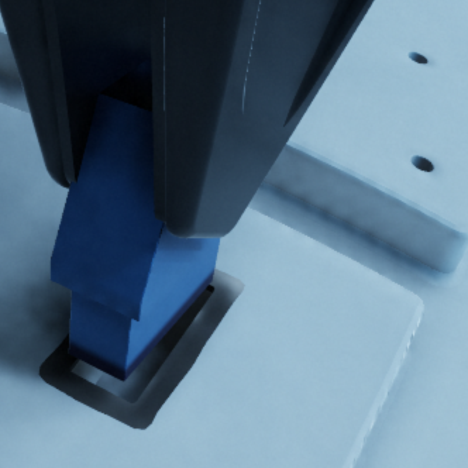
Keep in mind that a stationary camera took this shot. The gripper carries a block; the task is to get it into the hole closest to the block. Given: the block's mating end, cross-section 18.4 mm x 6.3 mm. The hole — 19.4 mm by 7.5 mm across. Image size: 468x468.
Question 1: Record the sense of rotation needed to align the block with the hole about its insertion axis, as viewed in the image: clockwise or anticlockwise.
anticlockwise

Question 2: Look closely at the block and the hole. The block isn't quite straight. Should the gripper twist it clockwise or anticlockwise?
anticlockwise

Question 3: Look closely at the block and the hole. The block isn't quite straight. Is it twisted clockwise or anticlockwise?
clockwise

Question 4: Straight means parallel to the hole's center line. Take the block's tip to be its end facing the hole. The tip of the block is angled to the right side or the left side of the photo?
It is angled to the right side.

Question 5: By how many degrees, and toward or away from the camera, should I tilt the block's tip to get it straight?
4 degrees, away from the camera.
